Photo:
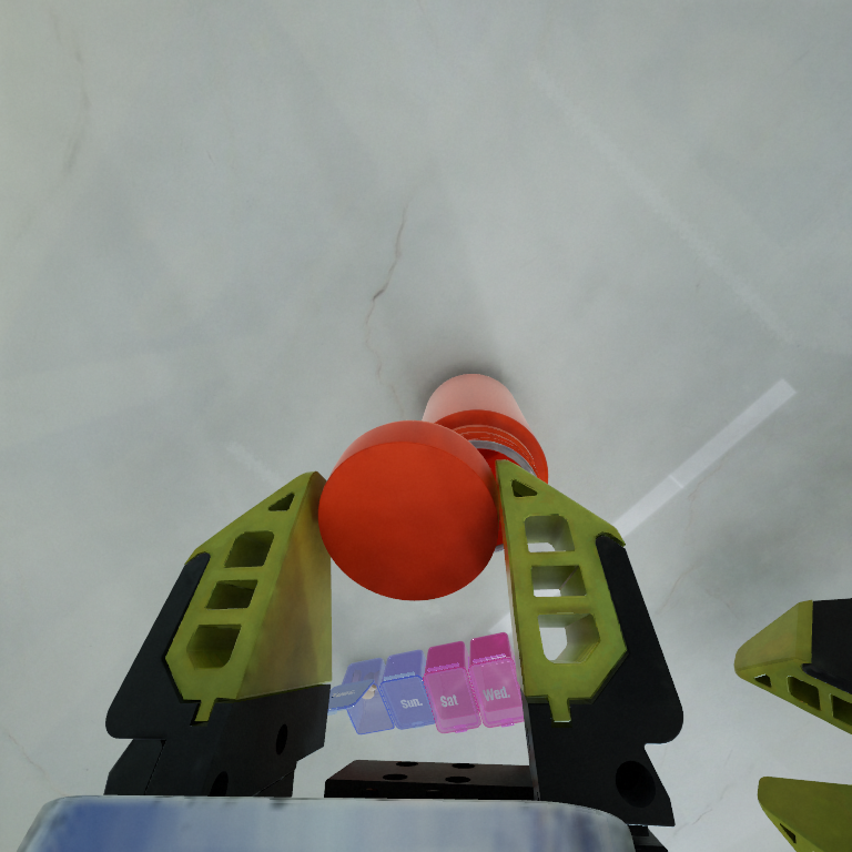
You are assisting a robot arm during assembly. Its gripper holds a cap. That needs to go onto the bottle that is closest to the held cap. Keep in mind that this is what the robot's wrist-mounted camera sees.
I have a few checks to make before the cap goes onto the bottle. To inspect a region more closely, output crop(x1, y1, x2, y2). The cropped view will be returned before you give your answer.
crop(210, 280, 610, 680)
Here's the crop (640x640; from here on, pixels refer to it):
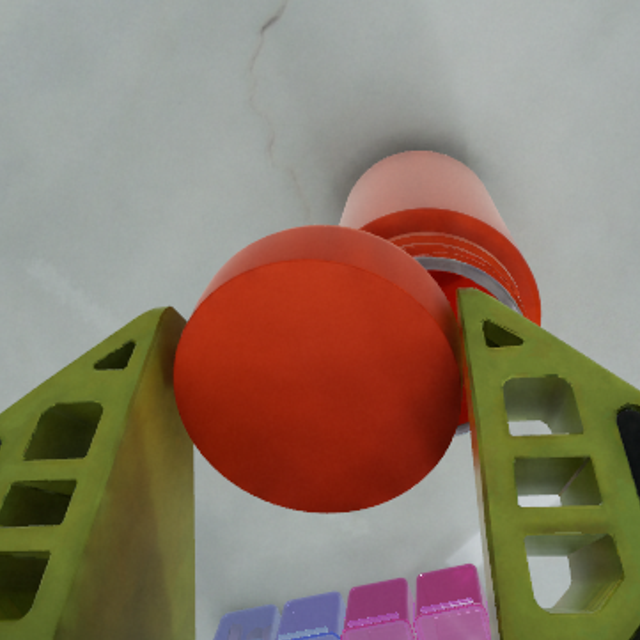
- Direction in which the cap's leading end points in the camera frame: [0.10, -0.33, 0.94]
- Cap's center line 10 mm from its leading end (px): [320, 370]
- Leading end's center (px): [327, 344]
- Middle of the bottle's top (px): [428, 353]

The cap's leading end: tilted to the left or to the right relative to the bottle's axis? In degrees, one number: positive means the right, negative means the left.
1

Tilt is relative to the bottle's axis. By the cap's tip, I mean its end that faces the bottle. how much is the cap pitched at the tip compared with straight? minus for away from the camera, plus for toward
+3°

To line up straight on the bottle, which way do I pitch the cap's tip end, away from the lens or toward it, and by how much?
Away from the lens, 3°
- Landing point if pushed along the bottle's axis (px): [331, 328]

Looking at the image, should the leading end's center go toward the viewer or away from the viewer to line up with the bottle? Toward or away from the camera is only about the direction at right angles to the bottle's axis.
Away

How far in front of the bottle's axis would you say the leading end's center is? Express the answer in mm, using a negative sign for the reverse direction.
3.7
